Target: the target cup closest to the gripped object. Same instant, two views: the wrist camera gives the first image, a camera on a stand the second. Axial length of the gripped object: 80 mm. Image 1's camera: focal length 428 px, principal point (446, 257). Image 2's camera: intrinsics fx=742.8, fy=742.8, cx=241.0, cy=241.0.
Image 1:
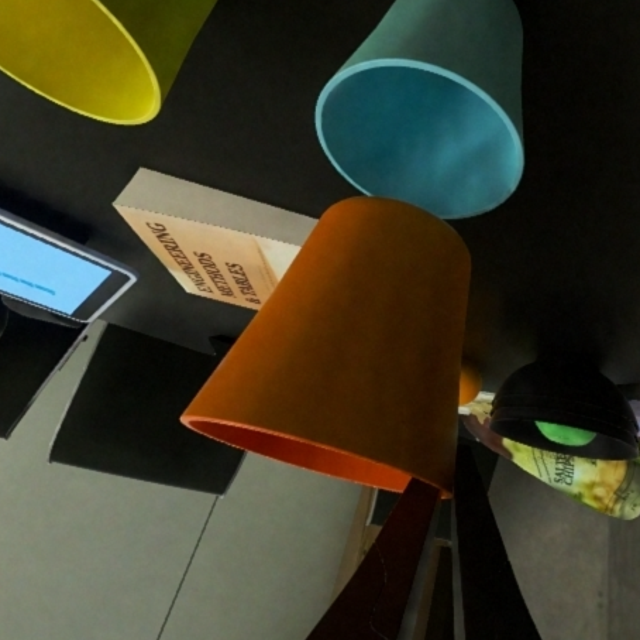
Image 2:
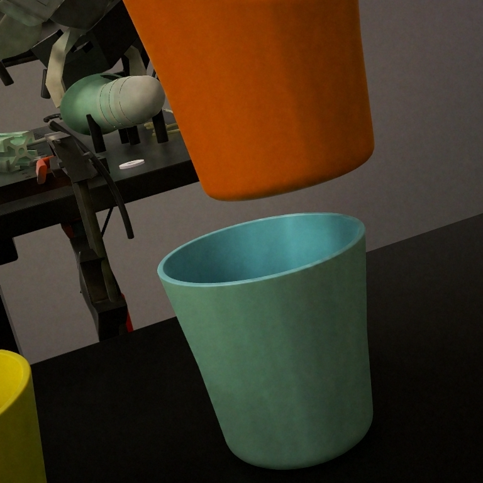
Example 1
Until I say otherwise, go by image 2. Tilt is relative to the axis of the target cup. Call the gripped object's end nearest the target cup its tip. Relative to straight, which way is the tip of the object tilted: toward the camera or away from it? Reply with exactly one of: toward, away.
toward

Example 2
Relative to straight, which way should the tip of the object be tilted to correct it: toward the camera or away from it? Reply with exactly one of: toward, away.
away

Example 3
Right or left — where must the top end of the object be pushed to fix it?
It must be pushed to the right.

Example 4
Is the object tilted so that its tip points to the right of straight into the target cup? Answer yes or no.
yes

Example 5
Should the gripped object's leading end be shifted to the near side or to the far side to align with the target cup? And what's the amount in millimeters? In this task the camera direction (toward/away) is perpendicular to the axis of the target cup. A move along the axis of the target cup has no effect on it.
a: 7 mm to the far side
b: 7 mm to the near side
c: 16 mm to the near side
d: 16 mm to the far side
d
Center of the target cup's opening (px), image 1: (417, 155)
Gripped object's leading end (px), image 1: (398, 242)
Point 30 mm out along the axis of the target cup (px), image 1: (396, 219)
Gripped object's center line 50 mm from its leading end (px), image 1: (355, 364)
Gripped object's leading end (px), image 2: (291, 178)
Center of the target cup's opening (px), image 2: (259, 245)
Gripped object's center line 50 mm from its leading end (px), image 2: (253, 32)
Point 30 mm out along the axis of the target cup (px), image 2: (243, 167)
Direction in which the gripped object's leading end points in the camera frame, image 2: [0.26, 0.94, 0.24]
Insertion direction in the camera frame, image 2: [0.21, 0.94, 0.27]
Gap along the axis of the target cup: 26 mm
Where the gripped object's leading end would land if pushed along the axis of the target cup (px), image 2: (305, 248)
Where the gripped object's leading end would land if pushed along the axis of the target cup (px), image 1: (414, 192)
